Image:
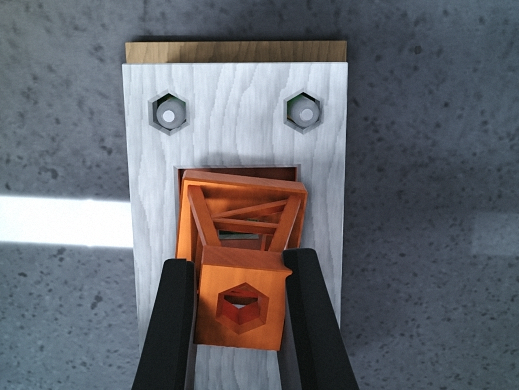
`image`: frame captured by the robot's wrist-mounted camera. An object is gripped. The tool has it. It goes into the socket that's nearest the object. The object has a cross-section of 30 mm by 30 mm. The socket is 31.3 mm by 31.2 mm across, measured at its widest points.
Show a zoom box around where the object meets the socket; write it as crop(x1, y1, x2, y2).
crop(120, 110, 340, 330)
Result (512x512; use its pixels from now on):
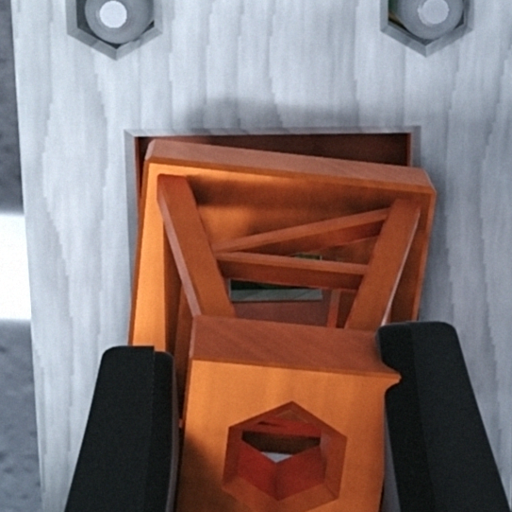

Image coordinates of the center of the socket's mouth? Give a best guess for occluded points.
[275, 270]

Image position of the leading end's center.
[273, 282]

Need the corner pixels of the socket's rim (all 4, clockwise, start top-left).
[128, 133], [416, 129], [413, 398], [139, 404]

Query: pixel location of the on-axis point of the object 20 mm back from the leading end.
[278, 356]

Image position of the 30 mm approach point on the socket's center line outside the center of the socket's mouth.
[276, 364]

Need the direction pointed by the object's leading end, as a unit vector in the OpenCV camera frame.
[-0.06, -0.29, 0.95]

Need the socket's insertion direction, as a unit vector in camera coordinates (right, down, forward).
[-0.04, -0.23, 0.97]

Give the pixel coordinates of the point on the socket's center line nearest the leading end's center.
[275, 281]

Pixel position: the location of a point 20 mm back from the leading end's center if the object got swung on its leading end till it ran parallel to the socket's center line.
[274, 345]

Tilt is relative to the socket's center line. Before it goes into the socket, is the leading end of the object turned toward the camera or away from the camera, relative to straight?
toward

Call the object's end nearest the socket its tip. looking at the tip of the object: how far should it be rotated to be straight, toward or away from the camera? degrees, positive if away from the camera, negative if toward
+3.4°

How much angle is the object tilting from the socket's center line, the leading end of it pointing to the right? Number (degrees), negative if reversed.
-1.0

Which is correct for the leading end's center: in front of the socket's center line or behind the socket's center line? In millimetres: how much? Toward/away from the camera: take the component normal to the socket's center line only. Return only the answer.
Behind, 0.1 mm

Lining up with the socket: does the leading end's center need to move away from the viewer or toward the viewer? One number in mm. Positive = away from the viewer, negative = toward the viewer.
-0.1

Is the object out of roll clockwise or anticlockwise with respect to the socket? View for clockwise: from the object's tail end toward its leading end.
Clockwise

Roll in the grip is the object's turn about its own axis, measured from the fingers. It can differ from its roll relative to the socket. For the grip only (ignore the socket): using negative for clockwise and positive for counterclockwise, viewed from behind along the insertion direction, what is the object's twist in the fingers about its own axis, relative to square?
-6.9°
